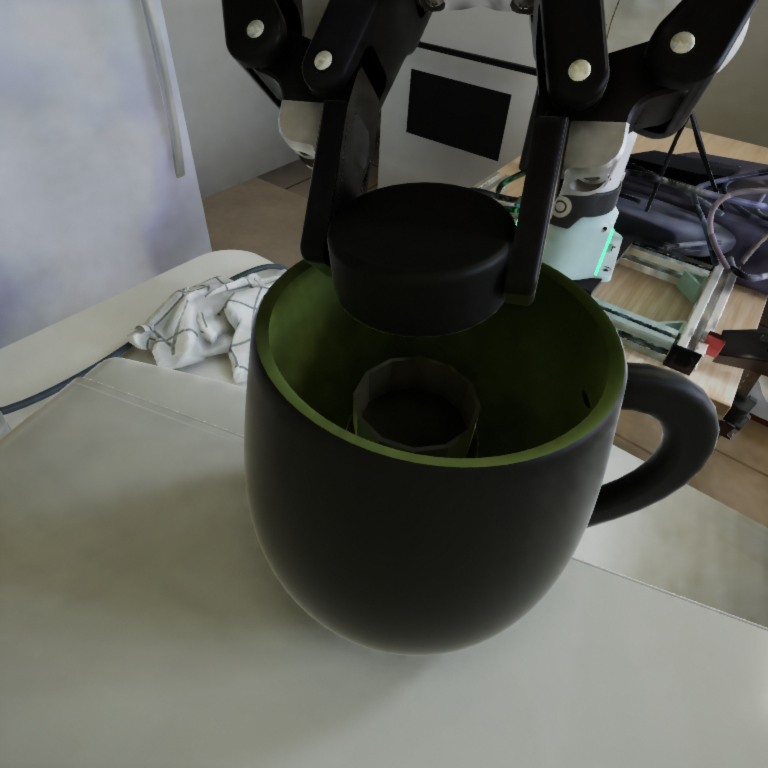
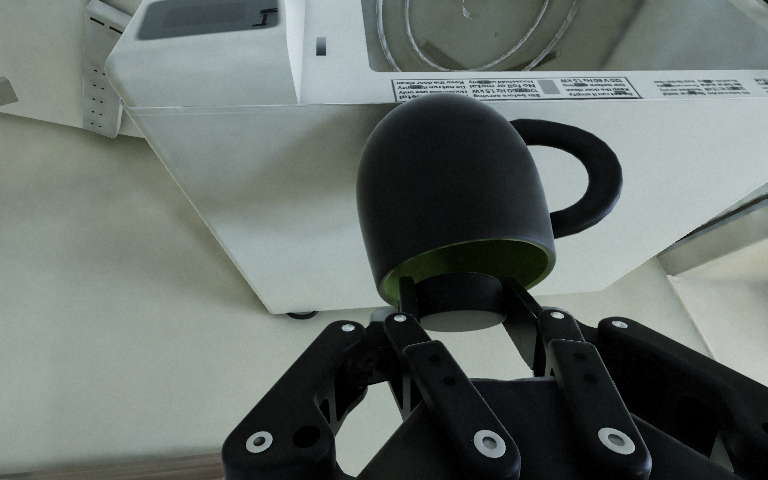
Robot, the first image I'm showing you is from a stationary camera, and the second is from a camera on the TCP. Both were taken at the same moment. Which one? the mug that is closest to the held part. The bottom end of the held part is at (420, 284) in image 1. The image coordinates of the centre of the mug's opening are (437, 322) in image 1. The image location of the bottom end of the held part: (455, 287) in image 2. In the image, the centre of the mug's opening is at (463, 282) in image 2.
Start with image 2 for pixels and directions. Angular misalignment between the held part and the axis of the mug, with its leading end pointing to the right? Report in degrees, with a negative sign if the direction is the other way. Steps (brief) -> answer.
Leading end at (455, 287)
10 mm back along its center line: (457, 307)
If it were straight, that would be at (459, 307)
The difference has a component of 2.1 px to the left
At about 2.15 px/mm, that's 2.1 / 2.15 = 1.0 mm
Its back end leans asin(1.0 / 10) = 6° that way, so its leading end points to the right
So: 6
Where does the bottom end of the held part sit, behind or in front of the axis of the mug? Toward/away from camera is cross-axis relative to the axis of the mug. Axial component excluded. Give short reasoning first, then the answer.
Image 2: leading end at (455, 287), mug at (463, 282)
Image 1: leading end at (420, 284), mug at (437, 322)
Let g be the gap along the axis, d the offset away from image 2's camera, and s the offset to the right in image 2
s ≈ -4.8 mm
In image 2 it looks 1.5 mm out along the axis: 0.93 g + 0.37 d + 0.01 s = 1.5
In image 1 it looks 8.6 mm out along the axis: 0.8 g - 0.6 d + 0.06 s = 8.6
Solving: g = 4.9 mm, d = -8.2 mm
So: in front
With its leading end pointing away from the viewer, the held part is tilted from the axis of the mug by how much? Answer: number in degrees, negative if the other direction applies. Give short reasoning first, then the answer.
Leading end at (455, 287)
10 mm back along its center line: (457, 307)
If it were straight, that would be at (459, 307)
The difference has a component of 0.2 px away from the viewer
At about 0.68 px/mm, that's 0.2 / 0.68 = 0.3 mm
Its back end leans asin(0.3 / 10) = 2° that way, so its leading end points toward the viewer
So: -2
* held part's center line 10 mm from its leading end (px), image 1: (420, 249)
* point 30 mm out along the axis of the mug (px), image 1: (456, 205)
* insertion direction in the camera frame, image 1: [-0.06, 0.71, 0.70]
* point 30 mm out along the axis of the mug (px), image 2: (477, 341)
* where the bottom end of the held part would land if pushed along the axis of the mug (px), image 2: (453, 278)
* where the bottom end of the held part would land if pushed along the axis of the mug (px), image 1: (418, 300)
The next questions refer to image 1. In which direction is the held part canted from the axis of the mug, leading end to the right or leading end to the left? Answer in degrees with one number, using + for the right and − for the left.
6
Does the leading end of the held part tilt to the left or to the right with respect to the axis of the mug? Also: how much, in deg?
right, 6 degrees
